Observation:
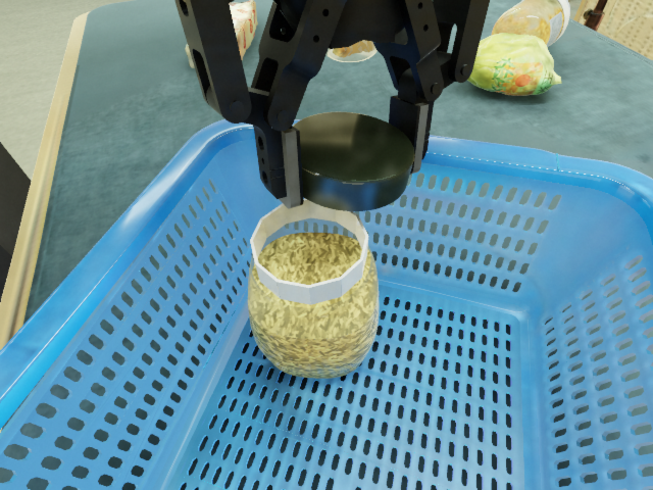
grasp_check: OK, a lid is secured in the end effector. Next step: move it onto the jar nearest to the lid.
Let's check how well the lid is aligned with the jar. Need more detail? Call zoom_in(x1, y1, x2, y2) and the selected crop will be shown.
zoom_in(210, 10, 520, 320)
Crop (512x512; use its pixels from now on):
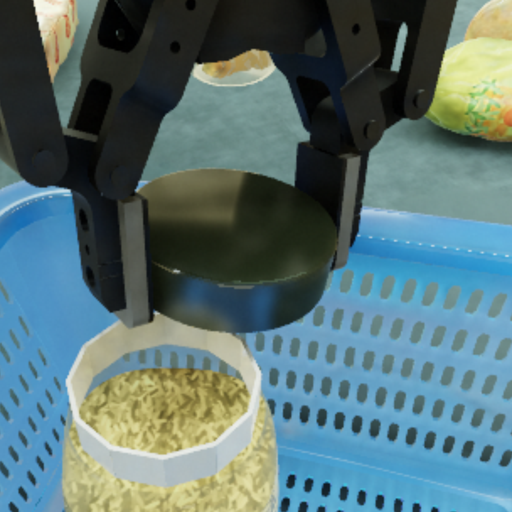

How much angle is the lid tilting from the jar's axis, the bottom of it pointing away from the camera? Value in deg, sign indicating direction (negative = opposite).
-4

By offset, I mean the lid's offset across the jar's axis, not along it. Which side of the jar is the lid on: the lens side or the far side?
the far side

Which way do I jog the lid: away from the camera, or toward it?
toward

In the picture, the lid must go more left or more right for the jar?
More left

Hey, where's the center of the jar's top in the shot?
(163, 377)

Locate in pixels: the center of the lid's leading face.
(224, 268)

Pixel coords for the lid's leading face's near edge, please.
(231, 335)

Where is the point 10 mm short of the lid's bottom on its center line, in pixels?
(227, 241)

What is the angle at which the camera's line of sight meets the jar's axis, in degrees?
41

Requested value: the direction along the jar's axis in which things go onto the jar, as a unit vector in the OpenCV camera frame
[0.03, 0.64, 0.76]

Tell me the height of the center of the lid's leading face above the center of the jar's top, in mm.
11.2

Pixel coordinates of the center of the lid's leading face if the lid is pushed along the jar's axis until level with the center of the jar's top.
(223, 295)

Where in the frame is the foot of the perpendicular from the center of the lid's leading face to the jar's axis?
(160, 351)
